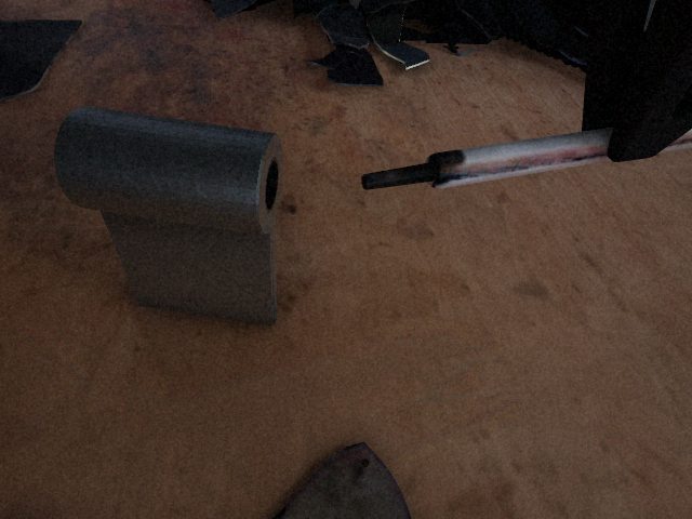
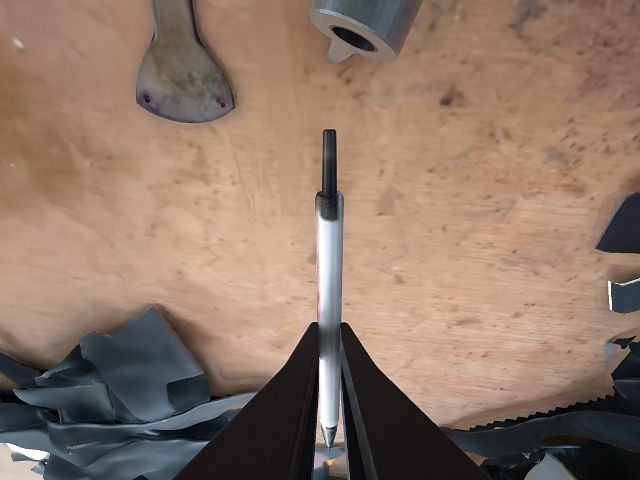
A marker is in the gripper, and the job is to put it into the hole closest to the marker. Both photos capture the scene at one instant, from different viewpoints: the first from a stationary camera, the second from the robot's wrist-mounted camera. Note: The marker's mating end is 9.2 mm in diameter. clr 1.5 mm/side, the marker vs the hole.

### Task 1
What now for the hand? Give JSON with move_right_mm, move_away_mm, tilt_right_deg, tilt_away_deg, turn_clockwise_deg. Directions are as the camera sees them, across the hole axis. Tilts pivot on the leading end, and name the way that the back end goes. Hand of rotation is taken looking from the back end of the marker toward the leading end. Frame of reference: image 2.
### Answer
{"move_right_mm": -2.6, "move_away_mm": 2.9, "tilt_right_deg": -23, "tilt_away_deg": 3, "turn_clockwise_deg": 0}
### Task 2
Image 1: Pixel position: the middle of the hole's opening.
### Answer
[272, 185]
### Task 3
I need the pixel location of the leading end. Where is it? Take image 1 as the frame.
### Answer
[362, 182]
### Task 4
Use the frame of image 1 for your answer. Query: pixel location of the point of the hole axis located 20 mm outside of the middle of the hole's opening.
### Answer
[351, 196]
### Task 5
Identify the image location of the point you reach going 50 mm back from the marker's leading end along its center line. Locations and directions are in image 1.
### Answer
[536, 155]
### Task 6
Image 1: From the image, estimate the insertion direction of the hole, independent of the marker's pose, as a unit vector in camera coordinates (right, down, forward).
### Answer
[-0.99, -0.15, 0.02]
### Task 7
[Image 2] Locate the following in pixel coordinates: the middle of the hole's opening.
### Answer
[353, 39]
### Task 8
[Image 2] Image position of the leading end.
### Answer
[329, 129]
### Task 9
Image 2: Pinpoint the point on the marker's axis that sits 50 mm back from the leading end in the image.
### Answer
[329, 279]
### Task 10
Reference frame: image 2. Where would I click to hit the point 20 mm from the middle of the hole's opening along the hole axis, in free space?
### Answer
[324, 117]
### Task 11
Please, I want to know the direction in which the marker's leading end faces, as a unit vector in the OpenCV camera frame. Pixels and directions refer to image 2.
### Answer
[-0.01, -0.92, -0.39]
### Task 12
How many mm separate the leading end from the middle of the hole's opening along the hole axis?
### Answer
22 mm
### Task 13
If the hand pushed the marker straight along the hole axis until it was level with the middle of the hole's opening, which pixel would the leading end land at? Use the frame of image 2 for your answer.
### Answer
[363, 41]
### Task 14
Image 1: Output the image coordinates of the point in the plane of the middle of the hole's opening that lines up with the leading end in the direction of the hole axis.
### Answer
[273, 169]
